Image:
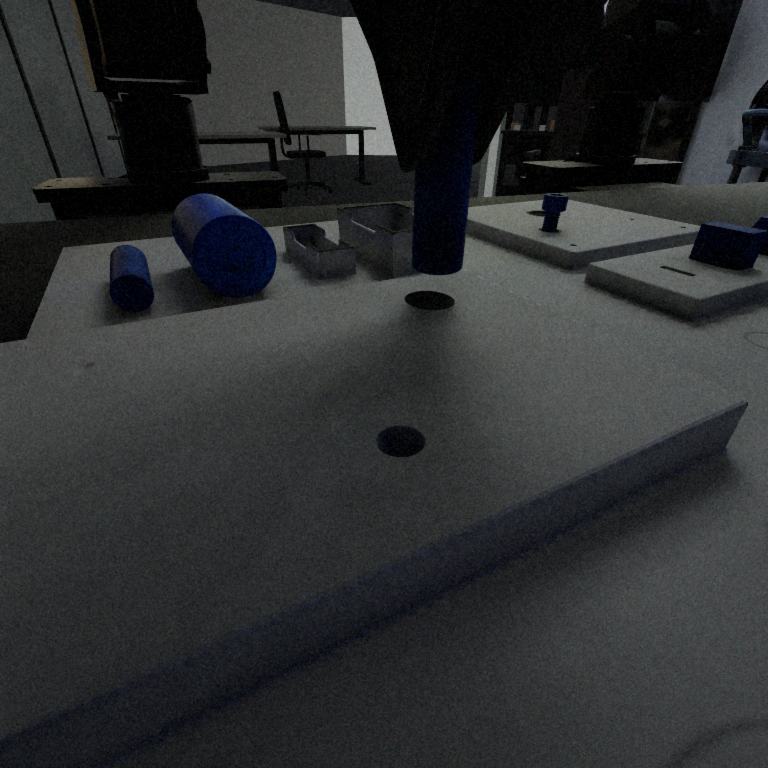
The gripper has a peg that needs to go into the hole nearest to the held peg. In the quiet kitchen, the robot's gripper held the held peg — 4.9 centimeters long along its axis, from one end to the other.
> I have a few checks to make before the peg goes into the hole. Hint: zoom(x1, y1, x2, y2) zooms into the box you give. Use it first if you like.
zoom(300, 120, 630, 450)
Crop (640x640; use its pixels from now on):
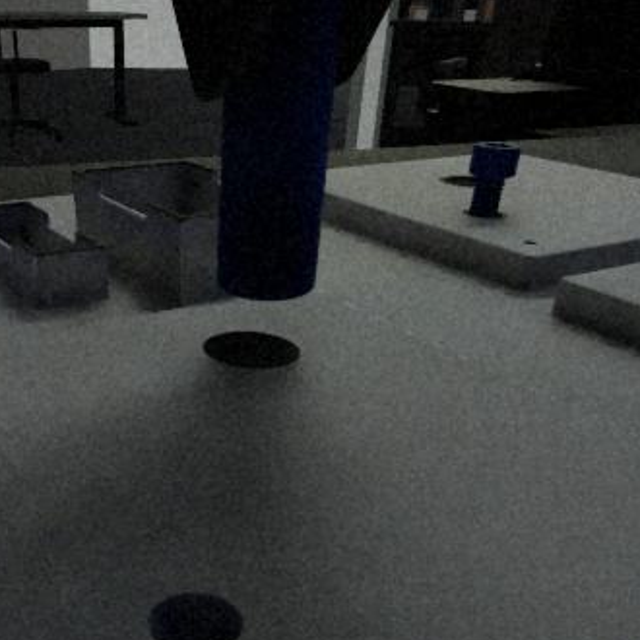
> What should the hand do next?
Shift the peg 1.4 mm left and 1.2 mm toward the camera. Then push it straight in.
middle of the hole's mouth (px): (252, 348)
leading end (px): (265, 286)
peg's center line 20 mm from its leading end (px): (274, 155)
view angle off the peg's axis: 72.6°
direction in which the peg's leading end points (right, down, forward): [0.00, 0.84, 0.54]
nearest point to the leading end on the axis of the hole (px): (256, 288)
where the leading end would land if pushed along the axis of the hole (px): (261, 346)
